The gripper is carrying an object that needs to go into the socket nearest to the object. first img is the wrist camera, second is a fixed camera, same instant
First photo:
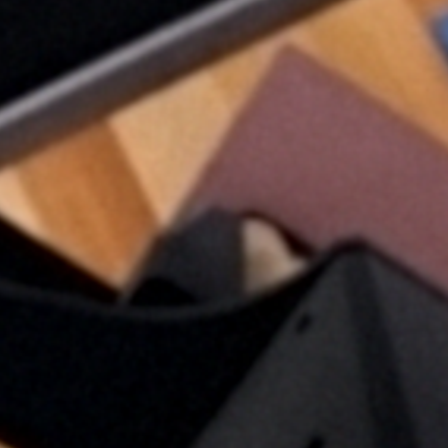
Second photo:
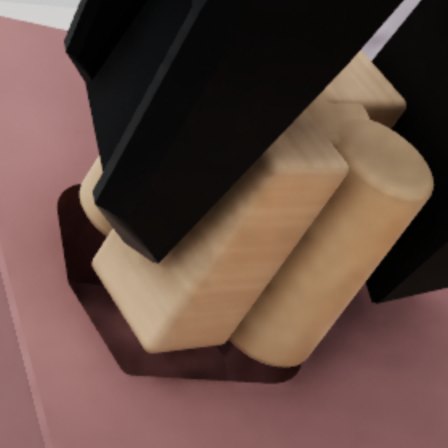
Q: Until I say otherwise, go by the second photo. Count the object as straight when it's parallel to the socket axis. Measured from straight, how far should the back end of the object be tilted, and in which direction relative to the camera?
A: 2°, toward the camera
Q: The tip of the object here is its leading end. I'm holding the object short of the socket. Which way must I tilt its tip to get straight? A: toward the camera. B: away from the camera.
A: B
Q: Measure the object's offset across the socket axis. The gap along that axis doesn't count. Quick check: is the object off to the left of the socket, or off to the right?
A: It's off to the right.
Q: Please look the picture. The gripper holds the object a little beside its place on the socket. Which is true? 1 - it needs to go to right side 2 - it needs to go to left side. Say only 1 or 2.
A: 2
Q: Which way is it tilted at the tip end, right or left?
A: left
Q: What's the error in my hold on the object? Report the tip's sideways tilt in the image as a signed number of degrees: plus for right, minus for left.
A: -2°
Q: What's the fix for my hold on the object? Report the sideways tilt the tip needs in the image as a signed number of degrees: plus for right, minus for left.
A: 2°
